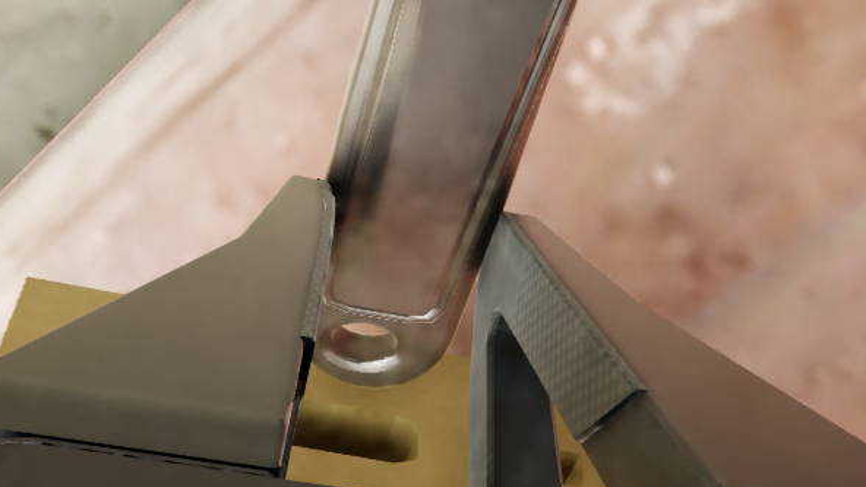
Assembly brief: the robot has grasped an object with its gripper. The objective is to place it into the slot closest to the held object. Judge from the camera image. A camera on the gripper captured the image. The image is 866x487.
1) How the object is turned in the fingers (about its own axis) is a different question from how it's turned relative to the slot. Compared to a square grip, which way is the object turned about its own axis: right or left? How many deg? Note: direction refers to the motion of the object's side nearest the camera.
Left, 2°
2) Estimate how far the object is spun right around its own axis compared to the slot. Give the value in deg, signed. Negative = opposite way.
-1
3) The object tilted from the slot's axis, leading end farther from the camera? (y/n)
Yes
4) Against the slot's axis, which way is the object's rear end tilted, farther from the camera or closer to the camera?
Closer
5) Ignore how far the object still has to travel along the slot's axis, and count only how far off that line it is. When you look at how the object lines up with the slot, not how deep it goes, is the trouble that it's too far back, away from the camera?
Yes
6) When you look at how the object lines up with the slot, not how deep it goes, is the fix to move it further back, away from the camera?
No
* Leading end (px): (358, 373)
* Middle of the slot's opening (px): (341, 429)
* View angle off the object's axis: 35°
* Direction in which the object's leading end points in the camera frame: [-0.18, 0.59, 0.79]
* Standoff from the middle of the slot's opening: 11.2 mm
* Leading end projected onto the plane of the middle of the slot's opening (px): (344, 418)
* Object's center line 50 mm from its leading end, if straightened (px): (437, 114)
